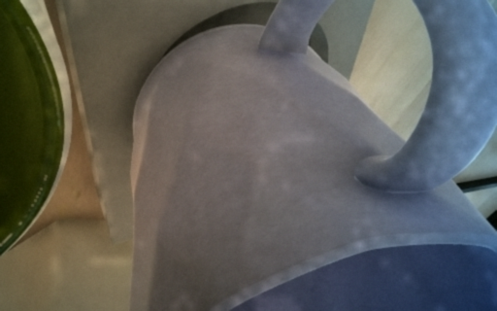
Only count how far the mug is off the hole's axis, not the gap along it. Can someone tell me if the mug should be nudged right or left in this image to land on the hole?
It should be nudged right.
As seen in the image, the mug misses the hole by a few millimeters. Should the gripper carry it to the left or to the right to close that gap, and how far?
To the right, 6.3 mm
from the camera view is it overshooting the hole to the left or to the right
to the left
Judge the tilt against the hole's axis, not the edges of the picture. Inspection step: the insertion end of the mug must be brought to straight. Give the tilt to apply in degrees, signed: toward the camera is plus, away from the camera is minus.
15°
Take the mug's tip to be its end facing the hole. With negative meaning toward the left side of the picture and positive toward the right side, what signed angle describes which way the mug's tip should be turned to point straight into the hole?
-4°
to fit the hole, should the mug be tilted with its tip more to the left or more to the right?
left
